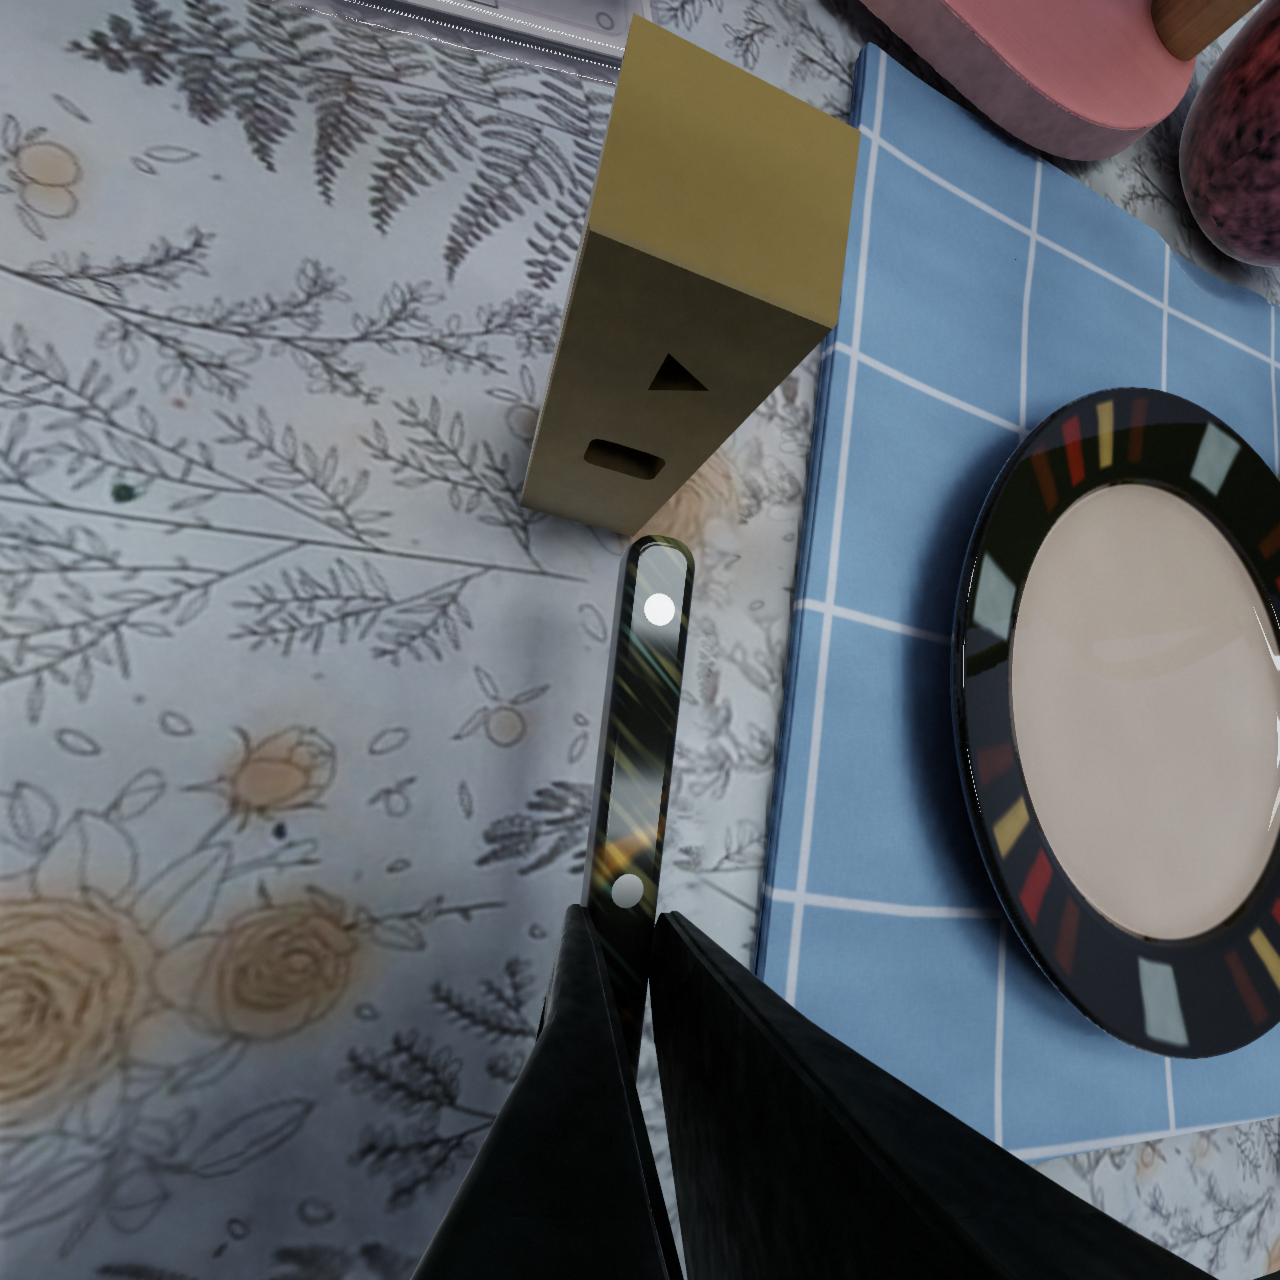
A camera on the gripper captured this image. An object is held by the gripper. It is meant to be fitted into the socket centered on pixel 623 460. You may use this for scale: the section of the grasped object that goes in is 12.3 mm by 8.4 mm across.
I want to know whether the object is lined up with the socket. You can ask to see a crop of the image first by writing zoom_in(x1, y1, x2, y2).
zoom_in(360, 300, 870, 810)
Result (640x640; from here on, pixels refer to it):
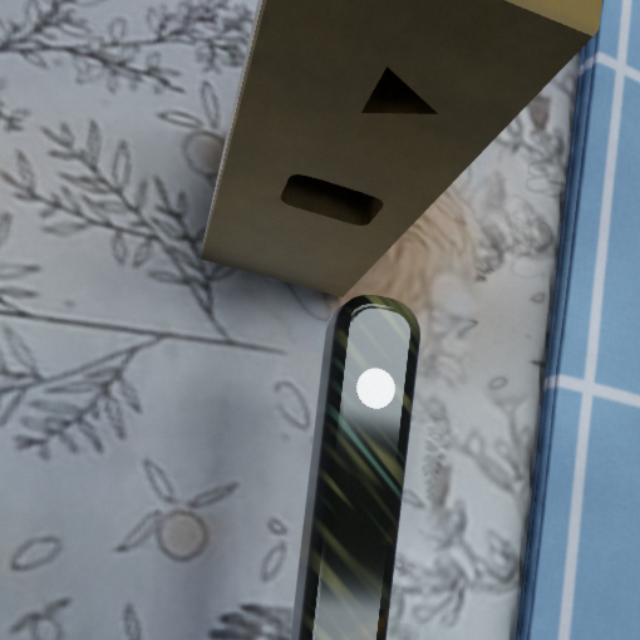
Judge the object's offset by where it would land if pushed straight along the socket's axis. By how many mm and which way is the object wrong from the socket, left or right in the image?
9 mm right
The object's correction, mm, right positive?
-9 mm
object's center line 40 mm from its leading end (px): (343, 586)
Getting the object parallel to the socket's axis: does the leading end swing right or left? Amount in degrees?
right, 3 degrees
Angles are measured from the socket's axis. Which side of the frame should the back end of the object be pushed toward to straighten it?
Left
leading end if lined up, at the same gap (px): (312, 304)
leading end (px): (376, 300)
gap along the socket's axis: 17 mm
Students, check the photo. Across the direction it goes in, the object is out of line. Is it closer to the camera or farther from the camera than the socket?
Closer
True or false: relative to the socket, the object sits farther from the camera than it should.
False
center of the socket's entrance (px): (331, 201)
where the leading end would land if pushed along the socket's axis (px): (394, 191)
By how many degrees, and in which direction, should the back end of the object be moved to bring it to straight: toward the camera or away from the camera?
4°, toward the camera
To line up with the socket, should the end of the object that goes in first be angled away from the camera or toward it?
away
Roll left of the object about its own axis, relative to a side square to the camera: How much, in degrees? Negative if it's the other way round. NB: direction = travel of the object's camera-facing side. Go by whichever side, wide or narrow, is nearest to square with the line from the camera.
-18
